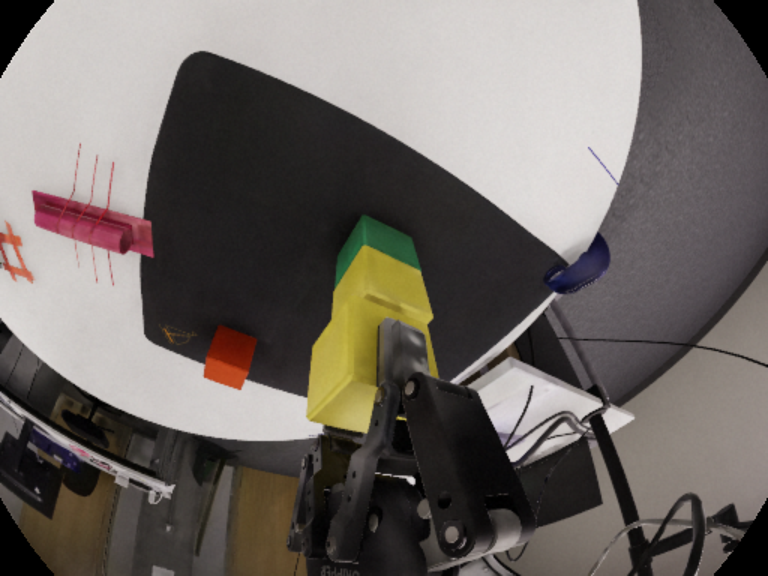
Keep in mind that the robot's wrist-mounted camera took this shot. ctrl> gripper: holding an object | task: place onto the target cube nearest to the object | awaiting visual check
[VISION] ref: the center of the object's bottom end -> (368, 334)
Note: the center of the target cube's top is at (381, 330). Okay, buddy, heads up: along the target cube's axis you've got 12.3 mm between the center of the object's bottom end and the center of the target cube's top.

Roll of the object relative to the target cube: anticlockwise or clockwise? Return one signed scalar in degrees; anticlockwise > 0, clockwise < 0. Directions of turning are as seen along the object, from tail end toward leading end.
-0.8
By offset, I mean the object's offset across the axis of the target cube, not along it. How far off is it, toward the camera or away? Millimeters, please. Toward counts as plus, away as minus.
+11 mm
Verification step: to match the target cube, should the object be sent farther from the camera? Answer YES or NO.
YES
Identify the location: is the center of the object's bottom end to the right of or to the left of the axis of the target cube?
left
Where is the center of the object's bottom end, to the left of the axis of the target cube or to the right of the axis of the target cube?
left
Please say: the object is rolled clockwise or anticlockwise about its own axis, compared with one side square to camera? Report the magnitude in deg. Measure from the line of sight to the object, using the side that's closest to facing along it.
clockwise, 32.0°
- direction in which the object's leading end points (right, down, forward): [-0.07, -0.65, 0.76]
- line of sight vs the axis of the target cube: 48.5°
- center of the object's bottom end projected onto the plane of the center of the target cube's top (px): (367, 319)
